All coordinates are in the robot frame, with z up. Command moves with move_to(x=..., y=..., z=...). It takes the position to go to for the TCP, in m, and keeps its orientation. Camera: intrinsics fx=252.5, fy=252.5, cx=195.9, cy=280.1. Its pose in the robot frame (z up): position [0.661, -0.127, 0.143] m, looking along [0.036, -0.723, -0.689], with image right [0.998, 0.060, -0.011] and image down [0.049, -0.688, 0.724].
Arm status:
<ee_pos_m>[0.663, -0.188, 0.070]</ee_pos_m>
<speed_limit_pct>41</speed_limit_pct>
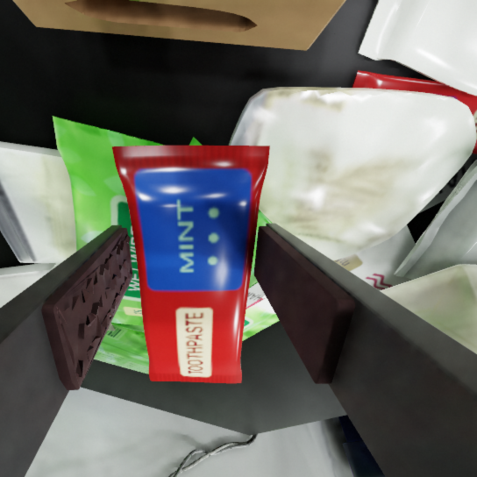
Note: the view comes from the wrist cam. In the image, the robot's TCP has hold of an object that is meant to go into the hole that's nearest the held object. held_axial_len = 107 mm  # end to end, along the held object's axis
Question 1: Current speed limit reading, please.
41%

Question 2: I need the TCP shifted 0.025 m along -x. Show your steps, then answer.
Now at [0.663, -0.188, 0.070]
Move by [-0.025, 0.000, 0.000]
x: 0.663 - 0.025 = 0.638
y: -0.188 + 0.000 = -0.188
z: 0.070 + 0.000 = 0.070
So: move_to(x=0.638, y=-0.188, z=0.070)
